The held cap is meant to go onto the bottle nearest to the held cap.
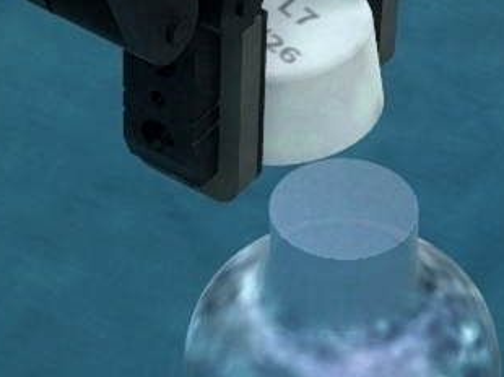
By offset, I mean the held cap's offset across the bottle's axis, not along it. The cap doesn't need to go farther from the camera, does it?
Yes, it does.
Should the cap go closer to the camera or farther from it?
Farther
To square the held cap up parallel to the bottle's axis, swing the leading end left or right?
Left
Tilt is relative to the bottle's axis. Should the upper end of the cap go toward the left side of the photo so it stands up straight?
No
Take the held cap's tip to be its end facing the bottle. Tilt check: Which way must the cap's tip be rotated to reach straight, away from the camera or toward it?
The tip must be rotated 5° away from the camera.
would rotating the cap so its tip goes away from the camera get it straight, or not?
yes
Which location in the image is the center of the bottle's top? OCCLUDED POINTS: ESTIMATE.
(343, 208)
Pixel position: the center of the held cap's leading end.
(286, 108)
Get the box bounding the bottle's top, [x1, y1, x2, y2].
[268, 158, 418, 259]
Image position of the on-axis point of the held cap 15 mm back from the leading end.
(278, 33)
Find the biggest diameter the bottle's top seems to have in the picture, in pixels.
150 px
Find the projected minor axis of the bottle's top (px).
101 px
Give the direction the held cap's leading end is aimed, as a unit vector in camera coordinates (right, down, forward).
[0.10, 0.78, 0.62]
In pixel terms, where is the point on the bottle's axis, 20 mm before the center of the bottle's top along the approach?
(345, 121)
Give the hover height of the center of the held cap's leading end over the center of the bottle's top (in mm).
32.3 mm
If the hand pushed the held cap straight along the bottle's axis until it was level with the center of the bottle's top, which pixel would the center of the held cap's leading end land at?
(285, 249)
